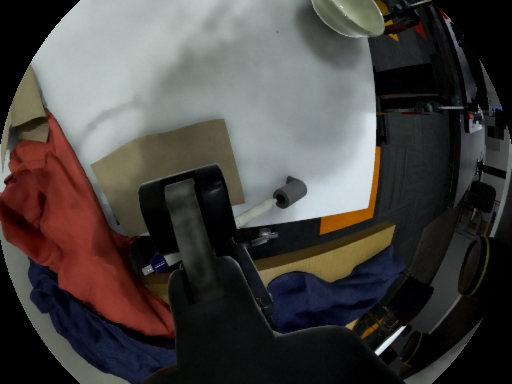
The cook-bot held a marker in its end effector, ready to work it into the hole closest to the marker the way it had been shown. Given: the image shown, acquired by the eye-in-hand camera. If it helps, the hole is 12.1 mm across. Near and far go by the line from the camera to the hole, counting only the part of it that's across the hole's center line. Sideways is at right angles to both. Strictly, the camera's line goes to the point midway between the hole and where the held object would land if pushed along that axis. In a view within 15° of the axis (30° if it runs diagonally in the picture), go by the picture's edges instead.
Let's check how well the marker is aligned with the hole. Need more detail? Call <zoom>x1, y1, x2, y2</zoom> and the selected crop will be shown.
<zoom>210, 150, 310, 250</zoom>
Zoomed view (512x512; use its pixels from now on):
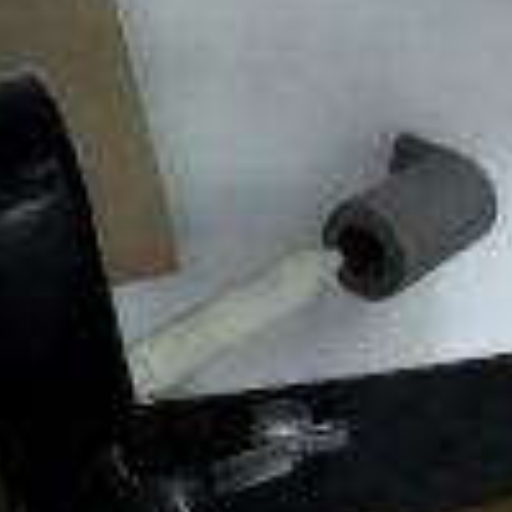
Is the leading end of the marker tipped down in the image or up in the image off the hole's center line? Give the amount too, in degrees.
up, 1 deg
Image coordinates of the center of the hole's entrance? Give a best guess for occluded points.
(362, 252)
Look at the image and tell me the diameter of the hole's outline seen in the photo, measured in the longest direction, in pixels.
58 px
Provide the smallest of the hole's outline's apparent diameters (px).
41 px
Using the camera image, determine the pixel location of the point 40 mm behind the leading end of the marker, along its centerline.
(189, 342)
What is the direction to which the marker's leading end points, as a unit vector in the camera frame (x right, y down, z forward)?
[0.74, -0.36, 0.57]
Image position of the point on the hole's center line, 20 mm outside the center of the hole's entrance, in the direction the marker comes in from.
(297, 289)
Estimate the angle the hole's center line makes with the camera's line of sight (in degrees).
46 deg
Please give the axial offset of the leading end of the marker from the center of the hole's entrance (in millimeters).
4.3 mm
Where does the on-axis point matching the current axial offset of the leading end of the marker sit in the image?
(348, 260)
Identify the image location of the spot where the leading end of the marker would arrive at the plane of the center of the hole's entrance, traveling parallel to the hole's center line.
(351, 248)
